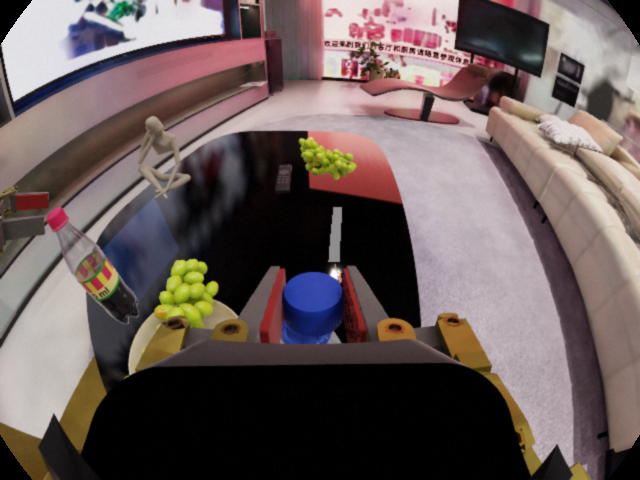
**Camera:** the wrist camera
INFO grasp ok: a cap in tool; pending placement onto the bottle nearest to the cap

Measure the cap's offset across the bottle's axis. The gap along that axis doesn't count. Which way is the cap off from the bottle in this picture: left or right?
right

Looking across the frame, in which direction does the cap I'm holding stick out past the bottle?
To the right.

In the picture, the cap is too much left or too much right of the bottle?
Too much right

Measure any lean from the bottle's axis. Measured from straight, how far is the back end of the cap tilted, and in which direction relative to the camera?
12°, away from the camera

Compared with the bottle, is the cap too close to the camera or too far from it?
Too close
